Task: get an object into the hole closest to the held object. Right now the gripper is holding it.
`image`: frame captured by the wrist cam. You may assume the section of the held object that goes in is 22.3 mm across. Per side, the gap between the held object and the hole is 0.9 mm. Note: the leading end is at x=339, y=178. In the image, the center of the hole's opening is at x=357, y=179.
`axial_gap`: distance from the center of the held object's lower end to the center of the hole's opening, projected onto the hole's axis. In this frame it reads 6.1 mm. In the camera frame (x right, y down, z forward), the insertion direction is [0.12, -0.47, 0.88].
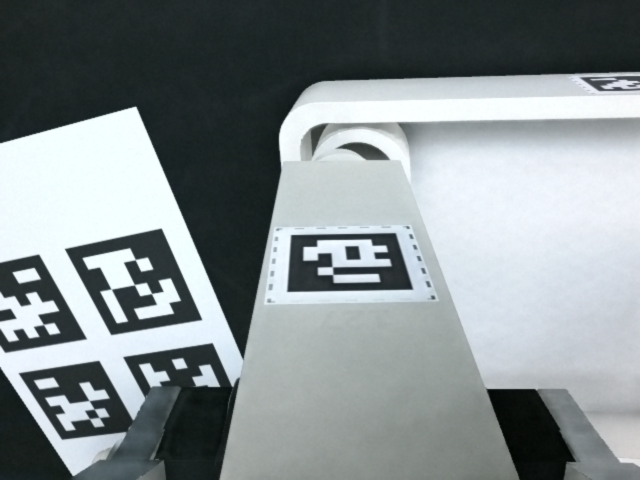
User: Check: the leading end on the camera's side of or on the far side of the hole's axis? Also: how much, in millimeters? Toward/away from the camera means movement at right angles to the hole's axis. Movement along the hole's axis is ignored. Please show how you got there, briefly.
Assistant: Leading end at x=339, y=178, hole at x=357, y=179
Gap along the axis ≈ 6.1 mm
Pushed straight in, it lands at x=340, y=171
Its miss has a component of 4.0 px towards the camera
Scale that way ≈ 2.94 px/mm
Offset = 4.0 / 2.94 = 1.4 mm
Answer: 1.4 mm to the camera's side
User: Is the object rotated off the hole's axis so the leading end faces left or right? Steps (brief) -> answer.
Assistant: Leading end at x=339, y=178
50 mm back along its center line: x=344, y=258
If it were straight, that would be at x=320, y=259
The difference has a component of 23.8 px right
At about 4.38 px/mm, that's 23.8 / 4.38 = 5.4 mm
Its rear end leans asin(5.4 / 50) = 6° that way, so its leading end points left
Answer: left
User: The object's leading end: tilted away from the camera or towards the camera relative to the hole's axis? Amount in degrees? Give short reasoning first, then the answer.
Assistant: If it were straight, the object would be seen about 22° from end-on
It's seen about 21° from end-on
Its rear end leans 22 - 21 = 1° towards the camera, so its leading end points away from the camera
Answer: 1 degree away
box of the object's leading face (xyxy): [306, 147, 371, 208]
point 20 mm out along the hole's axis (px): x=353, y=204
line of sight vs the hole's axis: 22 degrees
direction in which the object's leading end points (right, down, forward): [0.01, -0.46, 0.89]
